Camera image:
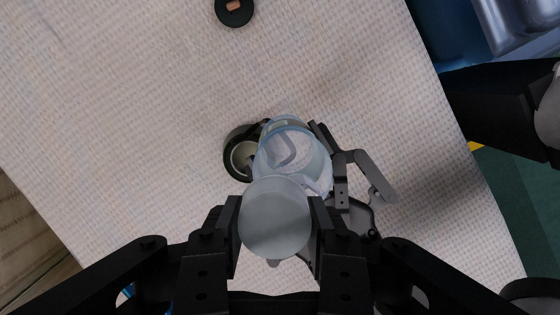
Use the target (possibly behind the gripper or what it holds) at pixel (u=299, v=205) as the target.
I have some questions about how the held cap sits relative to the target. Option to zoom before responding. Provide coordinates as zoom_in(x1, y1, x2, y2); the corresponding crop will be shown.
zoom_in(210, 120, 360, 270)
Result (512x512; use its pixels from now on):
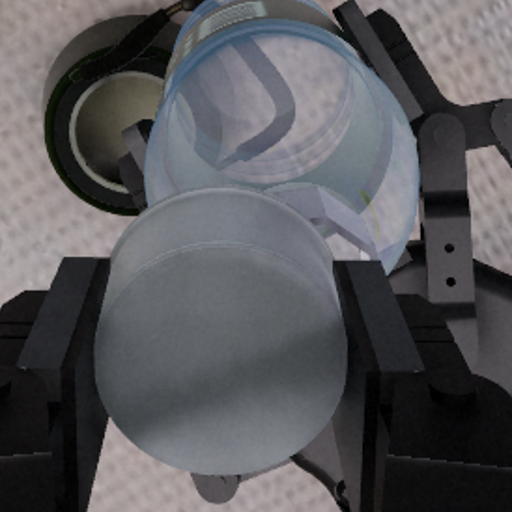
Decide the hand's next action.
Move the held cap 13.1 mm to the right and 10.8 mm further from the camera. Then slide it straight on.
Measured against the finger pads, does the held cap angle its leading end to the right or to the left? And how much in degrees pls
0°
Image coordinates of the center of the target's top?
(306, 292)
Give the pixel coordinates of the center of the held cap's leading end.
(221, 296)
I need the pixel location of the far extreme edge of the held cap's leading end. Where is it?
(234, 403)
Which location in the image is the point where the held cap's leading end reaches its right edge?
(340, 284)
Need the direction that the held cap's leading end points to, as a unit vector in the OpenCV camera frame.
[-0.01, -0.25, 0.97]
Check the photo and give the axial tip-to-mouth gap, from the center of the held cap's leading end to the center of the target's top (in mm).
24.3
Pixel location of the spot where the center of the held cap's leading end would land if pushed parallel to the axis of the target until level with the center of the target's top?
(221, 239)
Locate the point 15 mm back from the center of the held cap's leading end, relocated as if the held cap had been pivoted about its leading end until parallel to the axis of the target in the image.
(221, 341)
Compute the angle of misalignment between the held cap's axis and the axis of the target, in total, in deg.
1
